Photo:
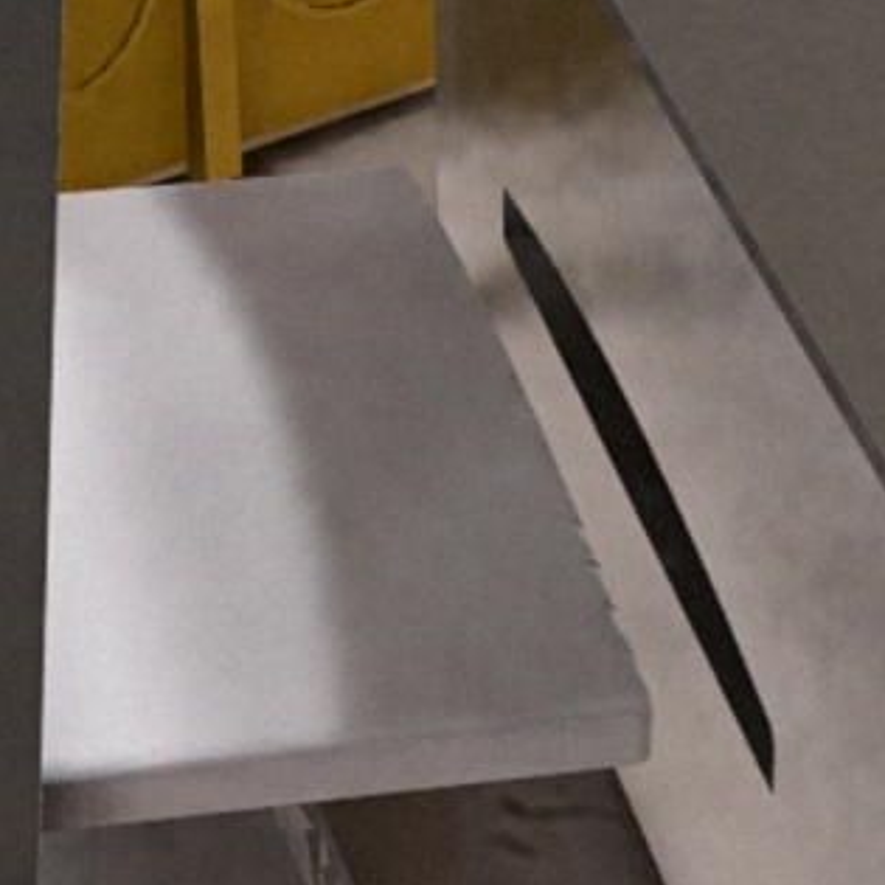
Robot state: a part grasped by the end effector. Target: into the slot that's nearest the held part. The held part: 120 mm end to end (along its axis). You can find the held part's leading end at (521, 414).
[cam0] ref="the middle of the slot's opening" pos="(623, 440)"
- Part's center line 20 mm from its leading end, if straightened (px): (231, 446)
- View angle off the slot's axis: 78°
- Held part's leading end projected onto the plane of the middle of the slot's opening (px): (629, 401)
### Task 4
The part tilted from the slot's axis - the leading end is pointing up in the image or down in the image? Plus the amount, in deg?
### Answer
1° down
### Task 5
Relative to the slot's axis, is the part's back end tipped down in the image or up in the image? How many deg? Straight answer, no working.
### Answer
1° up
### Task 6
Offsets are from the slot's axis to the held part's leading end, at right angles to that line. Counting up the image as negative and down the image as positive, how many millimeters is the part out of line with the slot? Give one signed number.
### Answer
-3 mm
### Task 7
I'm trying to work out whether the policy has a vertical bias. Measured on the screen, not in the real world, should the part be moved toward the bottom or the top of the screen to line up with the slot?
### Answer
Bottom
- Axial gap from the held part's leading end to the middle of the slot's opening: 8 mm
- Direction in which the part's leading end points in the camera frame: [0.97, -0.10, 0.22]
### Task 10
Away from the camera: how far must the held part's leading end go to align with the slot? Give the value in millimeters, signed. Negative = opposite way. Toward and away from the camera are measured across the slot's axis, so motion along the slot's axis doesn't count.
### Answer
+3
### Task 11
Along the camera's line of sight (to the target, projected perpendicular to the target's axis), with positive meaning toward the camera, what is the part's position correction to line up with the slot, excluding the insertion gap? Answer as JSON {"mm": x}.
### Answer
{"mm": -3}
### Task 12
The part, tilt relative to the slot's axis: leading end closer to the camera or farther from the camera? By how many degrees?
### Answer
0°
